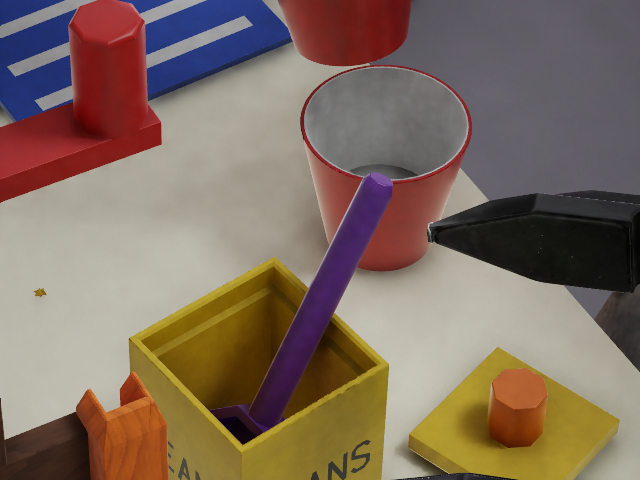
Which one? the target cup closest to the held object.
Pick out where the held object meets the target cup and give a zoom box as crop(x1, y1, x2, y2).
crop(100, 0, 490, 390)
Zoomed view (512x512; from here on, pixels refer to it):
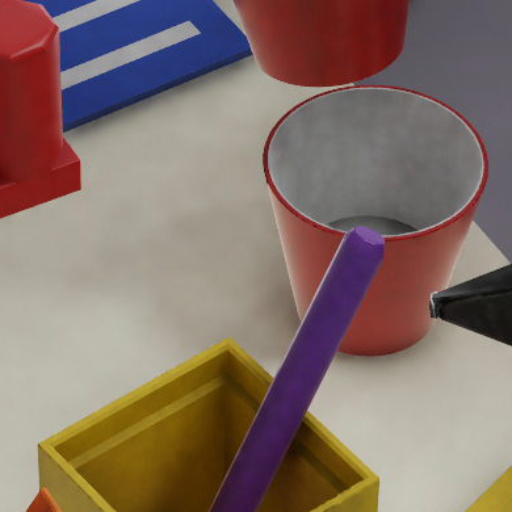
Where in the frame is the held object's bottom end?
(329, 46)
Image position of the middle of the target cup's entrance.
(375, 160)
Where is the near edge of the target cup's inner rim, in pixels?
(372, 235)
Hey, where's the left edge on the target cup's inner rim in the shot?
(269, 155)
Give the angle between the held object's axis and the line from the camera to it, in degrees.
58°
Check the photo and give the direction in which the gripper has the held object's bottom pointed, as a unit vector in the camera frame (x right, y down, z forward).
[0.11, 0.80, 0.60]
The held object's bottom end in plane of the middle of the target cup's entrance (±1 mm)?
no
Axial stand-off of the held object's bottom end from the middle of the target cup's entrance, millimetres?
33.1 mm
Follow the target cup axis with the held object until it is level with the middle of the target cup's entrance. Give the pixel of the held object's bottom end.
(324, 149)
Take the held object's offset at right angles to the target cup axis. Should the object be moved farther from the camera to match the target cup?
No
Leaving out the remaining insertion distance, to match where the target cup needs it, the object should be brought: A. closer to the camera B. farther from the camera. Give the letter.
A
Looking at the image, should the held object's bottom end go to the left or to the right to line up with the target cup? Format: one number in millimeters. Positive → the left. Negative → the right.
-12.3
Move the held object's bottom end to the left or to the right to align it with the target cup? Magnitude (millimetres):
right, 12.3 mm
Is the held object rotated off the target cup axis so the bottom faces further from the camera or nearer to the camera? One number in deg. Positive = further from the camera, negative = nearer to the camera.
-9
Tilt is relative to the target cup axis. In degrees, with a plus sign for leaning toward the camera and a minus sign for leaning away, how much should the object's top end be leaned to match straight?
+9°
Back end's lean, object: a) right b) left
b
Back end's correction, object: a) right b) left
a
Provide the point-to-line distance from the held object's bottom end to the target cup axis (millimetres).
12.6 mm
